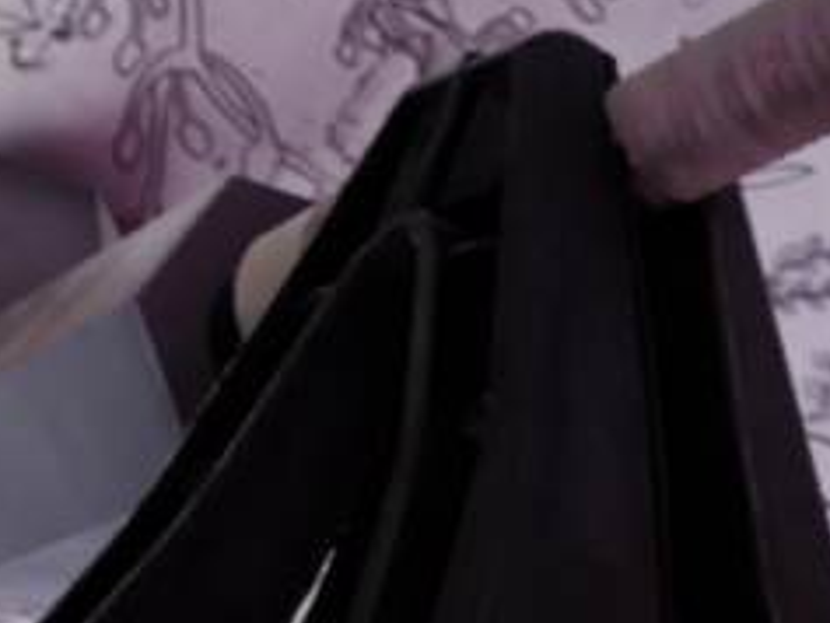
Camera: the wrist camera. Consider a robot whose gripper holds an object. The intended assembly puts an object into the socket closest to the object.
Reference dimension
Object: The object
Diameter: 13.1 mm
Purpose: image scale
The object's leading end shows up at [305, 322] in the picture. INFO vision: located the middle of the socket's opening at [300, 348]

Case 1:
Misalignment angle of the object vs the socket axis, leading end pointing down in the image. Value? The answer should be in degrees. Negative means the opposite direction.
1

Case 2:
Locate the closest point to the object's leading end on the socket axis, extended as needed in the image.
[362, 320]

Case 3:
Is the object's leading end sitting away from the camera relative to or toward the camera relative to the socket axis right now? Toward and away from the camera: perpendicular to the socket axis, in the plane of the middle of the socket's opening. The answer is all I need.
toward

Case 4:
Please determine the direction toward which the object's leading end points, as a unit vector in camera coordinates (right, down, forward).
[-0.60, 0.34, 0.72]

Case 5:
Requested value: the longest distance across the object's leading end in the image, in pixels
192 px

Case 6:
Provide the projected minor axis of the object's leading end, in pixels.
138 px

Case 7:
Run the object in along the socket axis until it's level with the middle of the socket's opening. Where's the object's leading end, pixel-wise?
[245, 350]

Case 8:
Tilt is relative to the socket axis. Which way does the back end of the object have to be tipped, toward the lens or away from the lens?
Toward the lens

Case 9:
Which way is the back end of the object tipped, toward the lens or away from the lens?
Away from the lens
